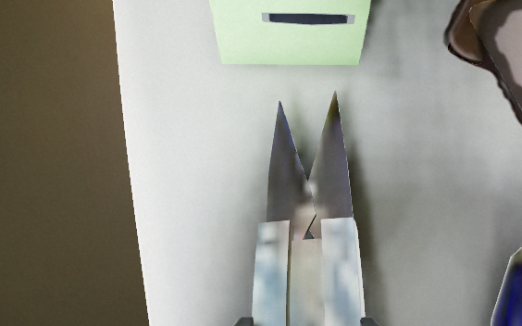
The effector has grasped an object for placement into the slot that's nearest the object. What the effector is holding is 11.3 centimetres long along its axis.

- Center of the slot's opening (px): (308, 19)
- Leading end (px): (307, 95)
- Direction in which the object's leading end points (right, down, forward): [0.01, -0.86, 0.51]
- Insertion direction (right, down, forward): [0.02, -0.88, 0.47]
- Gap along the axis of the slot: 24.5 mm
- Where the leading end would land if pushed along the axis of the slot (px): (307, 31)
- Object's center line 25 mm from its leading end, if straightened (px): (307, 172)
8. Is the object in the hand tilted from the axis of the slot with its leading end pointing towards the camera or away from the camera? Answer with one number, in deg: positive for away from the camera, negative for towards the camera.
3
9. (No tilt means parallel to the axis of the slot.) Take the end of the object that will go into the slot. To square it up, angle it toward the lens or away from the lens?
Toward the lens
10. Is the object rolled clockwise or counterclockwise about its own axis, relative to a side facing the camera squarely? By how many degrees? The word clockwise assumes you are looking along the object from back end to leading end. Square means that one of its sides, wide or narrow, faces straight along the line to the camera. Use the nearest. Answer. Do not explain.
11° counterclockwise
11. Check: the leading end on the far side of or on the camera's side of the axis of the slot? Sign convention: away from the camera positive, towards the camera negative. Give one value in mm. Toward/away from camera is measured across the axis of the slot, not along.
5.3
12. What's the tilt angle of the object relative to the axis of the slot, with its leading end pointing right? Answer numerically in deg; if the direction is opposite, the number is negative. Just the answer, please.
-1
